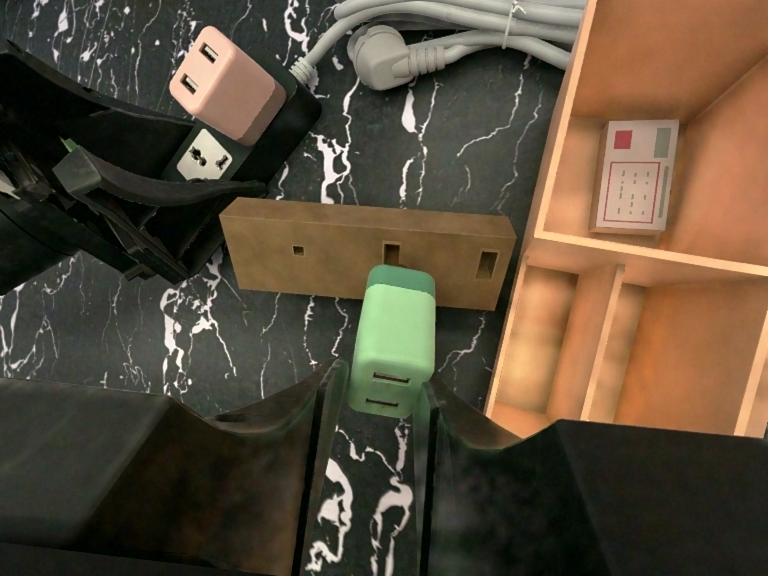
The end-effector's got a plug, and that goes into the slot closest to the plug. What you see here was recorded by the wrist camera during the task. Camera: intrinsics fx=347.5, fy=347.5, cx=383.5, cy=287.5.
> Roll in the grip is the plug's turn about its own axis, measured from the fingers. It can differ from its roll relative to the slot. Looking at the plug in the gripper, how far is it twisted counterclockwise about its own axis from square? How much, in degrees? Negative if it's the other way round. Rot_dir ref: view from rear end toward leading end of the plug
-9
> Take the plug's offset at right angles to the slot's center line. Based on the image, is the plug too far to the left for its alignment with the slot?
No
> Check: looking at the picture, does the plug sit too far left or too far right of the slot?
Too far right
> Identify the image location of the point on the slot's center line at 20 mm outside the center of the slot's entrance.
[387, 283]
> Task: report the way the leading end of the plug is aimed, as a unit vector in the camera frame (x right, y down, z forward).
[0.09, -0.70, 0.71]
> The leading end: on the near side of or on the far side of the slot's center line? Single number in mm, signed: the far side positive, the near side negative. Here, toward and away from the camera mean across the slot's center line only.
+6.2
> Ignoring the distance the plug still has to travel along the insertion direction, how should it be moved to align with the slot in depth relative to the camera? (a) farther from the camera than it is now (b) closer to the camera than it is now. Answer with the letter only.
b
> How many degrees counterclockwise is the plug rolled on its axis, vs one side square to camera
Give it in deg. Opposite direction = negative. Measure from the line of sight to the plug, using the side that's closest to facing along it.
-8
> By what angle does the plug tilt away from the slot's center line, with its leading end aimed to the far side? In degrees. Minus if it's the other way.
-7
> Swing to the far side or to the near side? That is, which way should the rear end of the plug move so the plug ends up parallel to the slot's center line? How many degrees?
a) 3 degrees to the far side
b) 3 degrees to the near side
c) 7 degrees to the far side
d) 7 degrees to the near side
d
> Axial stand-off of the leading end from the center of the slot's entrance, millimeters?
4.0 mm
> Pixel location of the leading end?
[397, 274]
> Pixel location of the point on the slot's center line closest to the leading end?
[390, 262]
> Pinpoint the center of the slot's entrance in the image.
[391, 258]
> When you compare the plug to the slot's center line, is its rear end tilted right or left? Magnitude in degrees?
1 degree right
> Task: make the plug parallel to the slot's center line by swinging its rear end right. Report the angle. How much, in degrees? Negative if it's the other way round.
-1
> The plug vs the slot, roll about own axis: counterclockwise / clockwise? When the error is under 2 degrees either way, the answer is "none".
clockwise
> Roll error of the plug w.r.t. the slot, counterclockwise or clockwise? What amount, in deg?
9 degrees clockwise
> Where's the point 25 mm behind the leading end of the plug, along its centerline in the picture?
[393, 314]
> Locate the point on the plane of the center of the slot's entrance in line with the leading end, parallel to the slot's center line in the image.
[398, 270]
